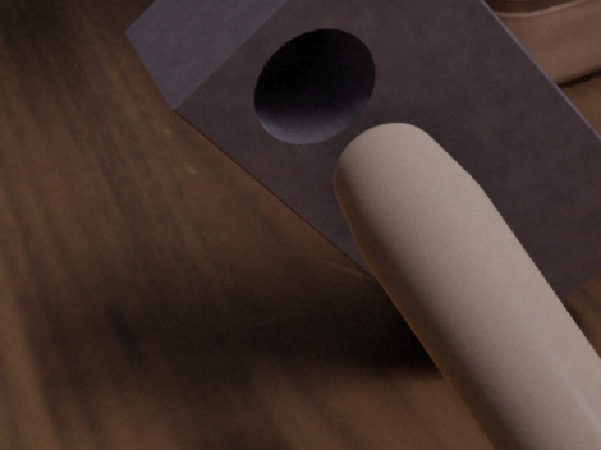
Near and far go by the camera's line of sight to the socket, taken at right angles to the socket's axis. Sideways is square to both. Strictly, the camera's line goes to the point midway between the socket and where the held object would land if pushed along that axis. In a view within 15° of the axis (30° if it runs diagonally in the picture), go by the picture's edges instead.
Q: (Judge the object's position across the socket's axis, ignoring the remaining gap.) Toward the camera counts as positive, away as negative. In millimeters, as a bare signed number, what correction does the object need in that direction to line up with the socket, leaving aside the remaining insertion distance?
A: 4.4
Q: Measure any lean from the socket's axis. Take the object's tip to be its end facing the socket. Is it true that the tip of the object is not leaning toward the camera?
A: No
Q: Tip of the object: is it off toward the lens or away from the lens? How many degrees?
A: Toward the lens, 6°
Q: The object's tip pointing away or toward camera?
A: toward
